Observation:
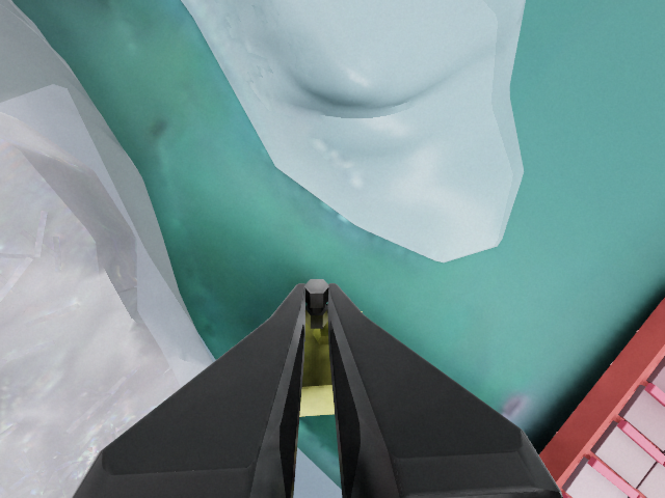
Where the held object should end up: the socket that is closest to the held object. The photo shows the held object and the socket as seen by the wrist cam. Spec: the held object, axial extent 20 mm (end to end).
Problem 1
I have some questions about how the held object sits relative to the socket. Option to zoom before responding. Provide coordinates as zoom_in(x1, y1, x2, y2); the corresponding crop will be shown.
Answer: zoom_in(260, 260, 370, 370)
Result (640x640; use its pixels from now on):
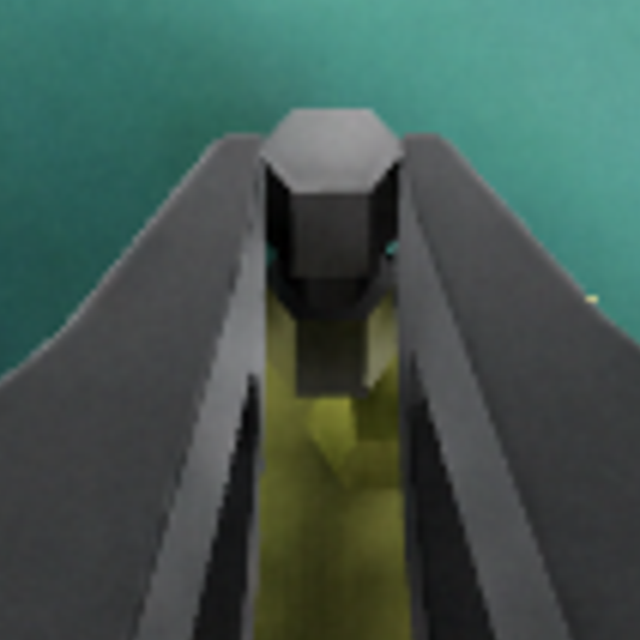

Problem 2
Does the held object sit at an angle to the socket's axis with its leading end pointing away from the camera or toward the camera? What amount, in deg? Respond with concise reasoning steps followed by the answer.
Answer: Leading end at (329, 356)
20 mm back along its center line: (331, 141)
If it were straight, that would be at (310, 171)
The difference has a component of 30.8 px away from the camera
At about 11.22 px/mm, that's 30.8 / 11.22 = 2.7 mm
Its rear end leans asin(2.7 / 20) = 8° that way, so its leading end points toward the camera
Answer: toward, 8°

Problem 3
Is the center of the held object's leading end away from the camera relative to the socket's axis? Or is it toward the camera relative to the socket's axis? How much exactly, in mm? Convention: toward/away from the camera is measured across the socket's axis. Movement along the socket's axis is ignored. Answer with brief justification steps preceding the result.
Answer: Leading end at (329, 356), socket at (392, 417)
Gap along the axis ≈ 3.4 mm
Pushed straight in, it lands at (332, 384)
Its miss has a component of 39.3 px away from the camera
Scale that way ≈ 11.68 px/mm
Offset = 39.3 / 11.68 = 3.4 mm
Answer: away, 3.4 mm

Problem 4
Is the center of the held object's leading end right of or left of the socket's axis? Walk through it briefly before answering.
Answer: Leading end at (329, 356), socket at (392, 417)
Gap along the axis ≈ 3.4 mm
Pushed straight in, it lands at (332, 384)
Its miss has a component of 57.0 px left
Scale that way ≈ 13.55 px/mm
Offset = 57.0 / 13.55 = 4.2 mm
Answer: left
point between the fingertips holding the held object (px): (331, 207)
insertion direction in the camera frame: [0.03, 0.78, 0.63]
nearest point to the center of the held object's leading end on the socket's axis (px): (391, 389)
